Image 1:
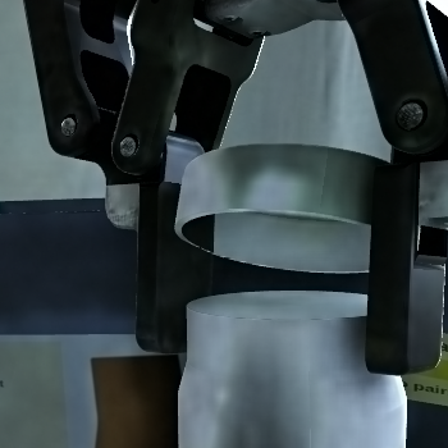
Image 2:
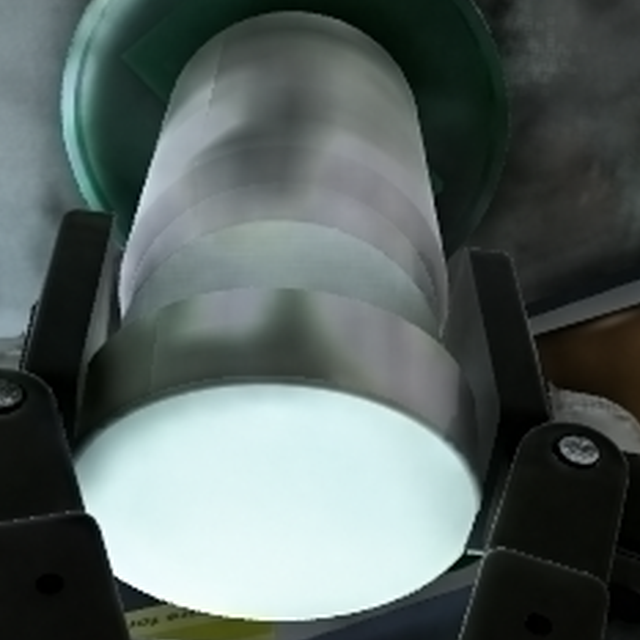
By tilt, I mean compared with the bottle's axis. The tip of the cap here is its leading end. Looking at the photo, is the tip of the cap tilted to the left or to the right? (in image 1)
To the left.
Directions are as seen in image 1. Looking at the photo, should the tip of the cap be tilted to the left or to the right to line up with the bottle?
To the right.
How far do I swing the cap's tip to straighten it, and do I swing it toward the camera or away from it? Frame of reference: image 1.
19°, away from the camera
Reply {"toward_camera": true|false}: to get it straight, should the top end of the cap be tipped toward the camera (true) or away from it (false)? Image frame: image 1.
{"toward_camera": true}
